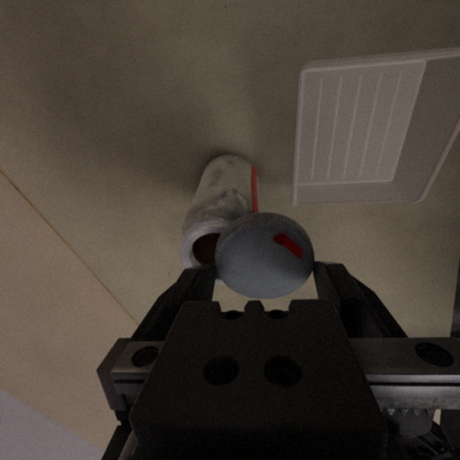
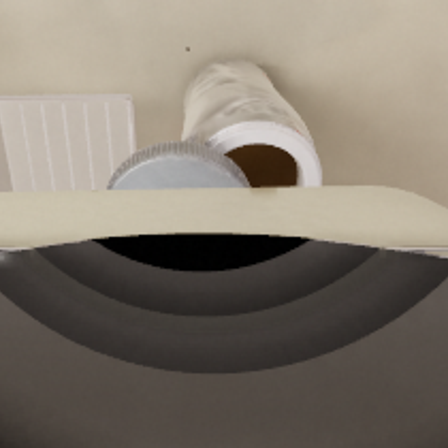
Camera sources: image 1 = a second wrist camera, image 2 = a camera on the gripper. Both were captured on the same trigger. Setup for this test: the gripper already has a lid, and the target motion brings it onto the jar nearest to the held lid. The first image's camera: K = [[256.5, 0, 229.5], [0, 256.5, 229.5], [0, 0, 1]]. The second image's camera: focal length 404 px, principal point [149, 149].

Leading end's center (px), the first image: [263, 254]
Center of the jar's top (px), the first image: [217, 258]
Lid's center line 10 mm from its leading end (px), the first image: [263, 265]
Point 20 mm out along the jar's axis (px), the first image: [212, 284]
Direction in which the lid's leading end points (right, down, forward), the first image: [0.08, -0.52, 0.85]
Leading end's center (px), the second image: [178, 207]
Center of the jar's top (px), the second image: [254, 189]
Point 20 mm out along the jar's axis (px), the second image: [263, 221]
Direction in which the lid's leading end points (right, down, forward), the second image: [0.09, -0.43, 0.90]
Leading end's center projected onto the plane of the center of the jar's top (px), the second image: [178, 202]
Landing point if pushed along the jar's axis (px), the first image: [262, 249]

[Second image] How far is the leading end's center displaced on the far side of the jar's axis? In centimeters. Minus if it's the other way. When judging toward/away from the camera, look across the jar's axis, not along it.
0.25

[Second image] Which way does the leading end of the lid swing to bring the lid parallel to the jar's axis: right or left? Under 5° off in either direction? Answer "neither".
neither

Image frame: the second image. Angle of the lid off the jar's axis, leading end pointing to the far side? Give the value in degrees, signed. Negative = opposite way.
-3

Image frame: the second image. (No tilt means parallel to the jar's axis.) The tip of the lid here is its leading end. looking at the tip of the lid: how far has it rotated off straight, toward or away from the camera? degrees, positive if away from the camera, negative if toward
-3°

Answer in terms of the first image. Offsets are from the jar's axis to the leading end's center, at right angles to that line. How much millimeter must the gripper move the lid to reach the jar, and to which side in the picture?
25.1 mm to the left
